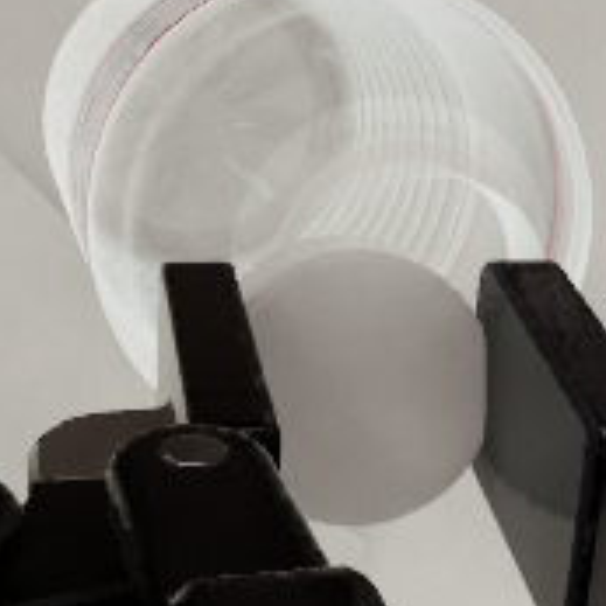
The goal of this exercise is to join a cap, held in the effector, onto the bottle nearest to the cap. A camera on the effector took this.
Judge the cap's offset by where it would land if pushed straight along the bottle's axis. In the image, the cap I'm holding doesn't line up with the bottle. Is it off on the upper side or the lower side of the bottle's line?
lower
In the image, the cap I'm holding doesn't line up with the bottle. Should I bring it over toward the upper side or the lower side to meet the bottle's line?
upper
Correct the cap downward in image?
No
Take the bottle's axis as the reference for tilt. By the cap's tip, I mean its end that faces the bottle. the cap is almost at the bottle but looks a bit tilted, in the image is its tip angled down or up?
its tip is angled down.
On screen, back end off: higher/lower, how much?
Higher, 5°
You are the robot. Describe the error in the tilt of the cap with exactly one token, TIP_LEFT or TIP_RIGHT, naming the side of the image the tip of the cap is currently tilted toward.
TIP_RIGHT
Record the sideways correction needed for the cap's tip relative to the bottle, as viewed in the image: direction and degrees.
Left, 3°
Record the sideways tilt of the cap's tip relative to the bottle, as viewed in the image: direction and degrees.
Right, 3°
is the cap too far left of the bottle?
yes
